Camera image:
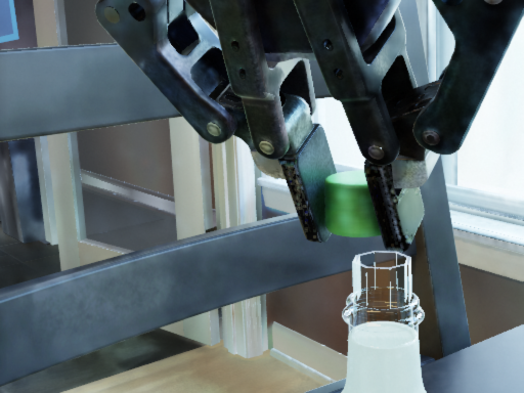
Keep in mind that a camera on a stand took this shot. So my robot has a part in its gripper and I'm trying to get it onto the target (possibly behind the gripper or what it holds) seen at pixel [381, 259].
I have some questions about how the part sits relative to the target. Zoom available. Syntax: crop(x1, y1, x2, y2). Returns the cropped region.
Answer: crop(280, 160, 430, 310)
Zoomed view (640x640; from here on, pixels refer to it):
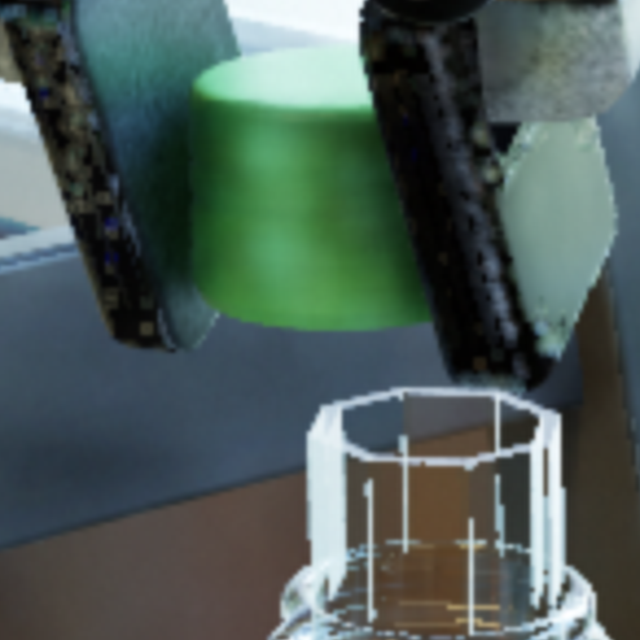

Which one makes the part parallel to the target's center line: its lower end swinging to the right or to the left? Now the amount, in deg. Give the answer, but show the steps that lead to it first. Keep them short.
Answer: Lower end at (350, 287)
10 mm back along its center line: (346, 167)
If it were straight, that would be at (348, 167)
The difference has a component of 1.2 px to the left
At about 12.62 px/mm, that's 1.2 / 12.62 = 0.1 mm
Its tail end leans asin(0.1 / 10) = 1° that way, so its lower end points to the right
So: Left, 1 degree

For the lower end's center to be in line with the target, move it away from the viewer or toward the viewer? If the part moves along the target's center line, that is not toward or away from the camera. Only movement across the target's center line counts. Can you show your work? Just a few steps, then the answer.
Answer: Lower end at (350, 287), target at (433, 425)
Gap along the axis ≈ 10.2 mm
Pushed straight on, it lands at (353, 407)
Its miss has a component of 19.2 px away from the viewer
Scale that way ≈ 3.84 px/mm
Offset = 19.2 / 3.84 = 5.0 mm
So: Toward

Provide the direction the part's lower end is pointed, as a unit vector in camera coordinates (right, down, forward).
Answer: [0.06, 0.97, 0.23]

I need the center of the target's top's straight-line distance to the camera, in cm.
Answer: 28.1 cm

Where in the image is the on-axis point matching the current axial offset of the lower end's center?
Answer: (431, 303)

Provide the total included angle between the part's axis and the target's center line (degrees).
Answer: 1 degree
